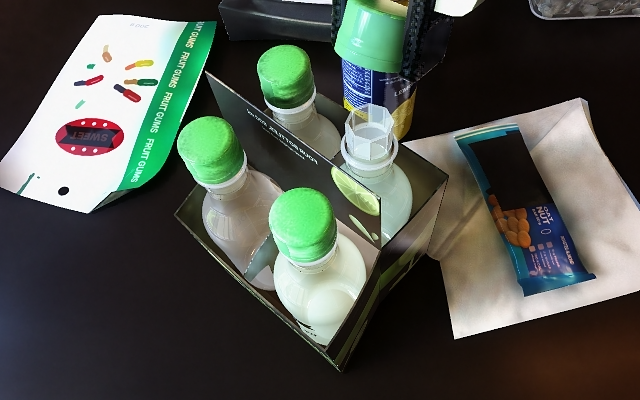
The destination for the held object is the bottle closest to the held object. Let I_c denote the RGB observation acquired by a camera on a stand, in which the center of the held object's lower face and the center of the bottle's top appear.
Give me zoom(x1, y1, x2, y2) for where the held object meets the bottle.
zoom(260, 0, 460, 200)
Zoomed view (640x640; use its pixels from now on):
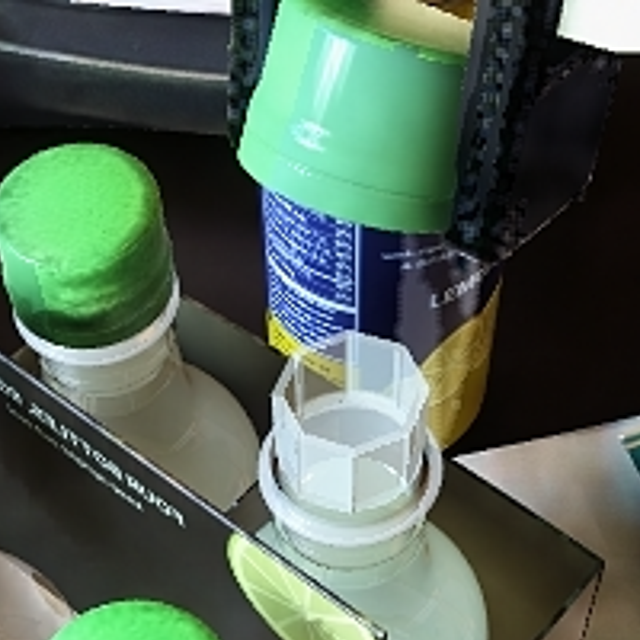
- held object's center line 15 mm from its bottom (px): [394, 43]
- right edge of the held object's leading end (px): [464, 215]
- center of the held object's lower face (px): [351, 184]
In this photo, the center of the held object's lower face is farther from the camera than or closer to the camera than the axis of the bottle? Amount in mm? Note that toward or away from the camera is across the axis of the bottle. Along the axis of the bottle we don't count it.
0 mm
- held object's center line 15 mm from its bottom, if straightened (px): [352, 73]
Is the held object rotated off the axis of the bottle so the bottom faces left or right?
left
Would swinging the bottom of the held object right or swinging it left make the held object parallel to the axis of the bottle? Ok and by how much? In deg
right, 17°
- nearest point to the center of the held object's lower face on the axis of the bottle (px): [352, 187]
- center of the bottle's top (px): [350, 391]
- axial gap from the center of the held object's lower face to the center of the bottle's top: 36 mm
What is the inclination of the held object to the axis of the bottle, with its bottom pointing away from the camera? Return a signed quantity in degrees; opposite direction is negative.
-28
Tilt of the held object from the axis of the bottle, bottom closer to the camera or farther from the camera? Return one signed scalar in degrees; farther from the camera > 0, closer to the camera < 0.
-28
